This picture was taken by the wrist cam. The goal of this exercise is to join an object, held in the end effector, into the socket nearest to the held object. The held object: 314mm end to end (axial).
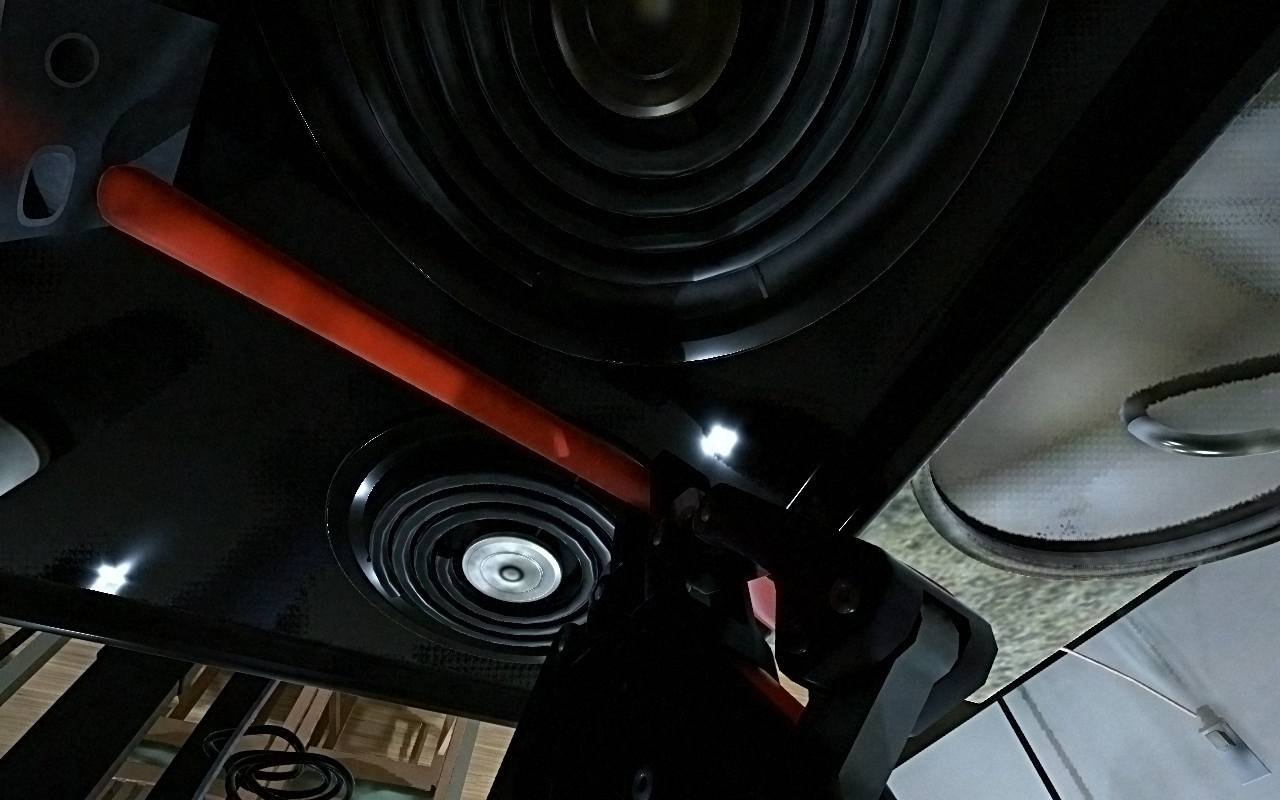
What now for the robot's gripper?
Move the object 7.2 mm toward the bottom of the picture and 2.9 mm nearer to the camera. Then push it straight in.
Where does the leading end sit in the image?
(105, 184)
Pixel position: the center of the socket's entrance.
(47, 186)
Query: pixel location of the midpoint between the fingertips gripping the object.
(661, 486)
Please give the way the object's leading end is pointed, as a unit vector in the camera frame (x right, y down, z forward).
[-0.82, -0.51, -0.28]
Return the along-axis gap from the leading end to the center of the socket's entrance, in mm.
6.7
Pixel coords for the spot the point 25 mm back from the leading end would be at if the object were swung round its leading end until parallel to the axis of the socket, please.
(212, 243)
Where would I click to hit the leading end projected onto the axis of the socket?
(79, 203)
